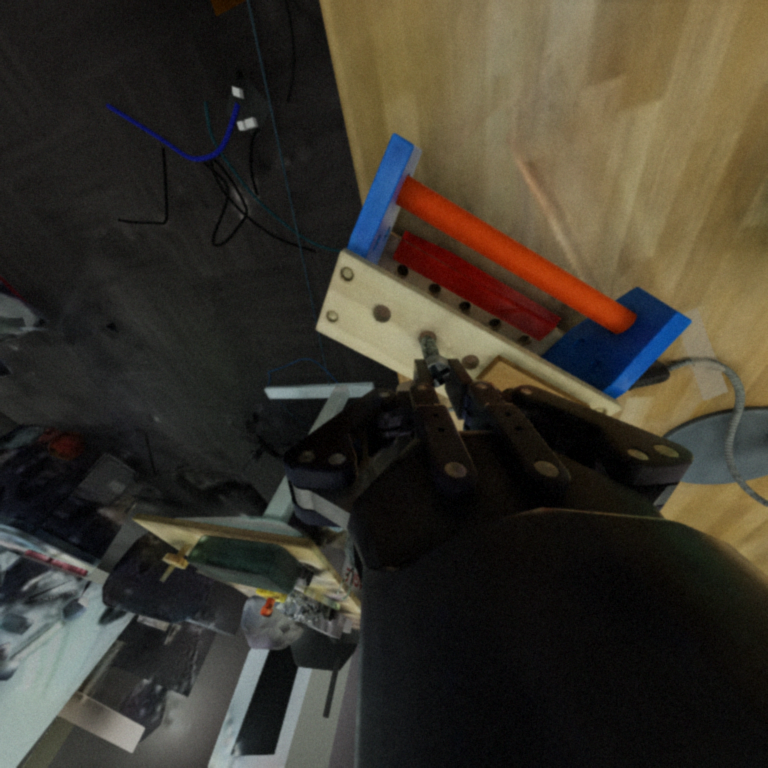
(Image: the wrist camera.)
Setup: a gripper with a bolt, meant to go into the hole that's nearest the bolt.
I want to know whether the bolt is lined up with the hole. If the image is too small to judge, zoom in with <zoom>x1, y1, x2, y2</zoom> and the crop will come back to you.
<zoom>370, 280, 470, 380</zoom>
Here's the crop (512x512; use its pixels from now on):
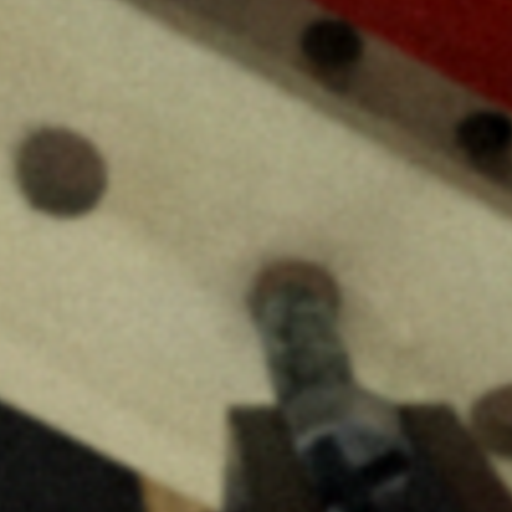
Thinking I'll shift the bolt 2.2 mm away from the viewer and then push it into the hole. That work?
Not yet. Swing the bolt's tail end 12 deg to the left and 5 deg away from the viewer, pivoting on its leading end. Then make that move, and slide it straight in.
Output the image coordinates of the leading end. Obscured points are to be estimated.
(288, 302)
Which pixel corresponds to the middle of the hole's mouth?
(294, 301)
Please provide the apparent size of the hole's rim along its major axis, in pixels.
92 px
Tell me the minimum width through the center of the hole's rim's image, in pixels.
80 px
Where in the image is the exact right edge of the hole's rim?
(340, 308)
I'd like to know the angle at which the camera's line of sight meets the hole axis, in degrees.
29 deg
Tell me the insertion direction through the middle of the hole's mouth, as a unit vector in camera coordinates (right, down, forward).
[0.21, -0.61, 0.76]
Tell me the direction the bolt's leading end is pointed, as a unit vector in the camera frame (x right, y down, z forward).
[0.00, -0.57, 0.82]
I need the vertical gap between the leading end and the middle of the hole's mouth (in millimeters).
4.7 mm
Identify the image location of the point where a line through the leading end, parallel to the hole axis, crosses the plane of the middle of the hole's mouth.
(291, 287)
